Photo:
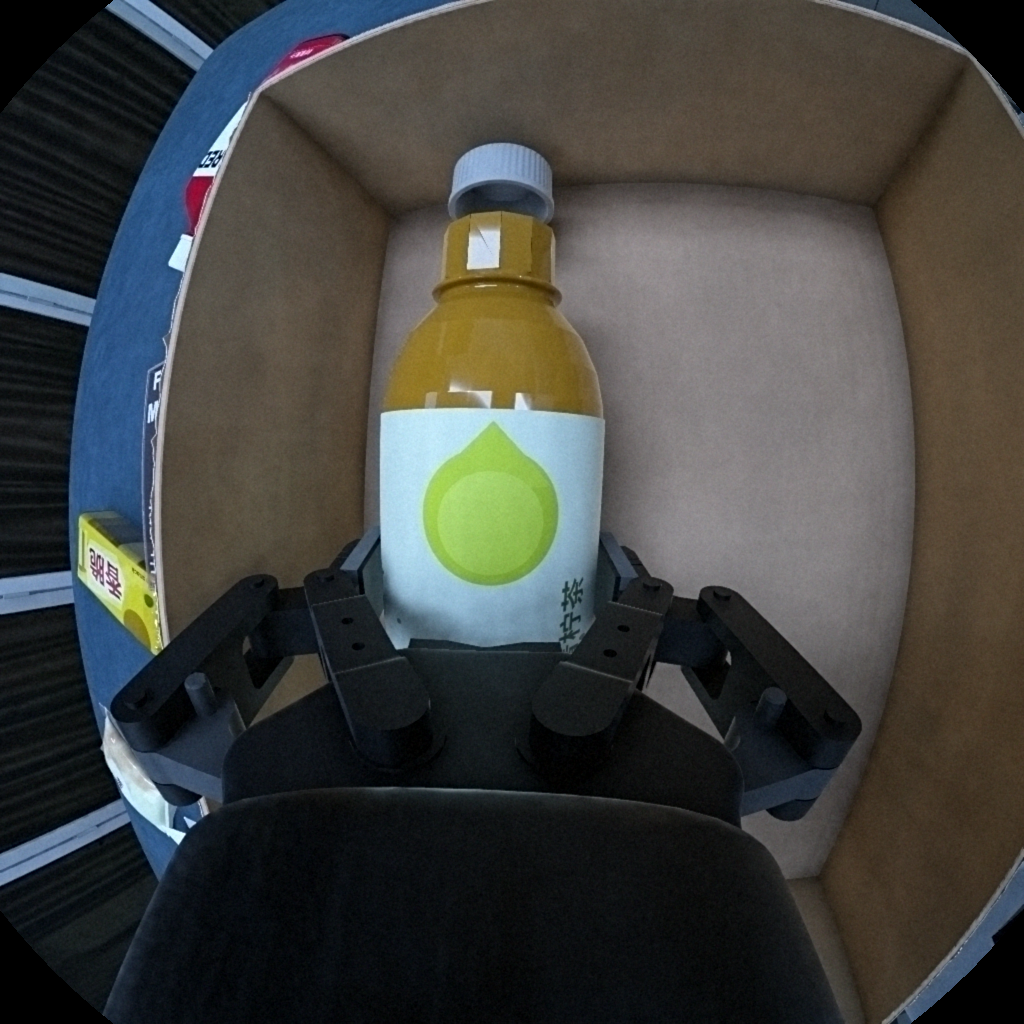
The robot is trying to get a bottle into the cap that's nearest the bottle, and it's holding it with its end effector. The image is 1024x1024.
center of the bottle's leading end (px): [499, 236]
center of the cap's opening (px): [500, 211]
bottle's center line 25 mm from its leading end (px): [497, 307]
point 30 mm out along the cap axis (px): [497, 273]
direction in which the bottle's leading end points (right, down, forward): [0.03, -0.99, -0.15]
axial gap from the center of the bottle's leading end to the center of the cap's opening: 29.0 mm
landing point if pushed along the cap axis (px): [503, 172]
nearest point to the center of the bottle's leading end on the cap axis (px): [498, 271]

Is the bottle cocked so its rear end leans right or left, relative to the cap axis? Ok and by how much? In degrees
0°

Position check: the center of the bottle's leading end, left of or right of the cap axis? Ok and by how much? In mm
0.1 mm right

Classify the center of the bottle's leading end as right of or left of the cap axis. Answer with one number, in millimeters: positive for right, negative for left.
+0.1

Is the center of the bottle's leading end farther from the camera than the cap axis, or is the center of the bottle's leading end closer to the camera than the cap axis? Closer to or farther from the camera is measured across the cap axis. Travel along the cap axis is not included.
closer

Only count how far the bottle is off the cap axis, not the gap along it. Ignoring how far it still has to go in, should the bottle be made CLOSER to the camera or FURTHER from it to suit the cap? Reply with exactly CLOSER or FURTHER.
FURTHER

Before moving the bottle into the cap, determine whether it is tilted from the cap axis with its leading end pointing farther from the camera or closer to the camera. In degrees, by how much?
7° closer

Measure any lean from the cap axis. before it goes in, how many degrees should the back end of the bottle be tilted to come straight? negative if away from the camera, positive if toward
+7°
